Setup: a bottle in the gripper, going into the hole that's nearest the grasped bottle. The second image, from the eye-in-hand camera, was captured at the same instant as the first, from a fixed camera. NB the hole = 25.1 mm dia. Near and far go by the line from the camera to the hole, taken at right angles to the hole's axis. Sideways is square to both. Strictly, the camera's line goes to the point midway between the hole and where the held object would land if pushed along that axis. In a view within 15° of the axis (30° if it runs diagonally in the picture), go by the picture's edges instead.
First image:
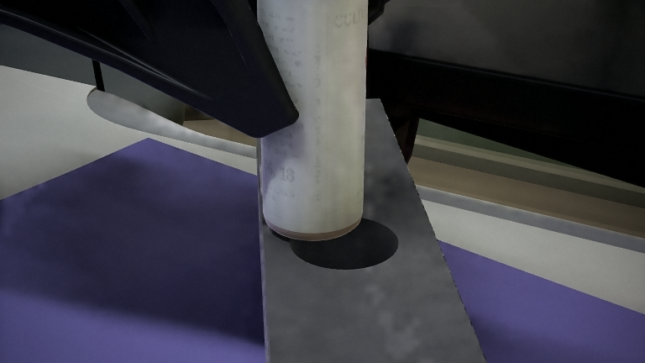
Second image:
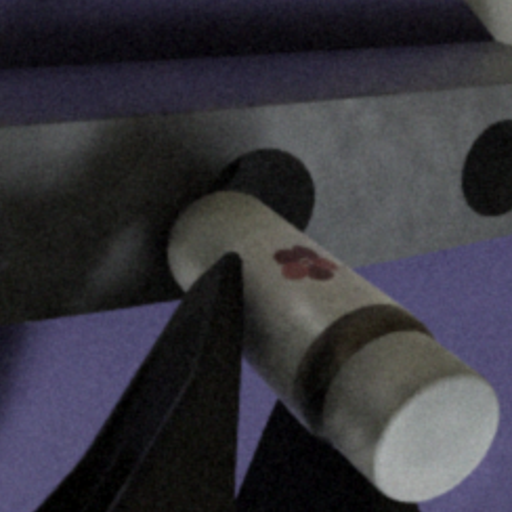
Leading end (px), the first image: [312, 219]
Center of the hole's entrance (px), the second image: [261, 205]
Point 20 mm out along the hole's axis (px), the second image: [305, 240]
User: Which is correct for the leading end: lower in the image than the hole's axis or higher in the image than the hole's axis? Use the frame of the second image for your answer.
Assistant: Lower
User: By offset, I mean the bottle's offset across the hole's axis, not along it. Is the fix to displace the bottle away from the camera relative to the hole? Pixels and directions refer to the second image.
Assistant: Yes
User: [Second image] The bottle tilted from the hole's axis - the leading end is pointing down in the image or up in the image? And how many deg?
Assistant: 0 degrees
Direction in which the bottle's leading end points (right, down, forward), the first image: [0.00, 0.90, 0.43]
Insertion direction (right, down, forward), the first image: [0.00, 0.90, 0.43]
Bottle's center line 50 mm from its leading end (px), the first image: [312, 15]
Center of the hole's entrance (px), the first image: [344, 241]
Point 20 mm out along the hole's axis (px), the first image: [344, 162]
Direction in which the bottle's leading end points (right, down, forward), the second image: [-0.49, -0.17, 0.86]
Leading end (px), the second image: [218, 242]
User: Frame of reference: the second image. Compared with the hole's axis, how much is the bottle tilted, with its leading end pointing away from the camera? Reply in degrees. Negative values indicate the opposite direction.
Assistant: 0
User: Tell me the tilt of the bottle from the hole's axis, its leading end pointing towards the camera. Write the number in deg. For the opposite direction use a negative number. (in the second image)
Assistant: 0
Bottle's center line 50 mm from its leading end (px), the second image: [338, 352]
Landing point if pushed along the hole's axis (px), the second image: [217, 241]
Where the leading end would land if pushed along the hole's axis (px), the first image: [313, 222]
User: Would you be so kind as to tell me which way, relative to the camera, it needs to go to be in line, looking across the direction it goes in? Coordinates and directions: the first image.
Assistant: Toward the camera
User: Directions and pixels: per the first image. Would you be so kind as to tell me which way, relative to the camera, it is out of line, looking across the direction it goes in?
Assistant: Away from the camera
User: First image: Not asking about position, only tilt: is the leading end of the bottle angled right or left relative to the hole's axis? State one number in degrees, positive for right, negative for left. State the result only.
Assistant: 0
